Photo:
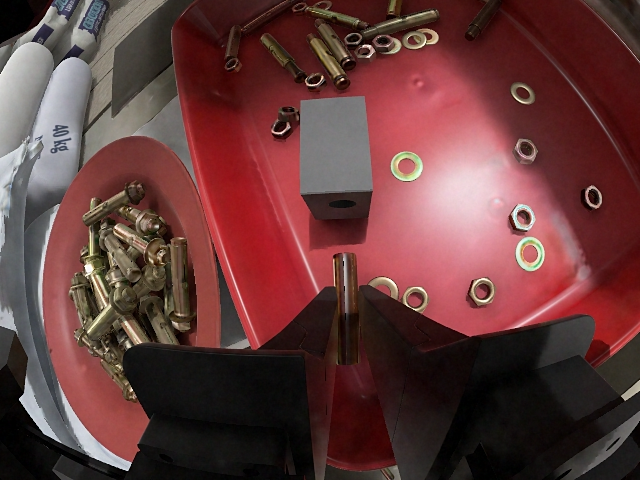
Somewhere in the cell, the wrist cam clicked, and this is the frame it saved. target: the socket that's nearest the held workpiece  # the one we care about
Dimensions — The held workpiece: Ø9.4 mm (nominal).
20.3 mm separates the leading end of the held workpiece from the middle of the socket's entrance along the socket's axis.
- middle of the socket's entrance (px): (342, 204)
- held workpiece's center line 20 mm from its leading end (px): (346, 305)
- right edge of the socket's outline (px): (356, 203)
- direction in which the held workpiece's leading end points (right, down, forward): [-0.02, -0.96, 0.28]
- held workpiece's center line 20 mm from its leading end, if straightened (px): (345, 305)
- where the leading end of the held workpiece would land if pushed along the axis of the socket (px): (342, 205)
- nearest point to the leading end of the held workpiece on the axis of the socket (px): (344, 254)

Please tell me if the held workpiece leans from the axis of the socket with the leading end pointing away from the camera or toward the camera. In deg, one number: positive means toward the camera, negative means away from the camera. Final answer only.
-7

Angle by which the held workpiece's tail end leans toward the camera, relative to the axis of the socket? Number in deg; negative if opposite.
7
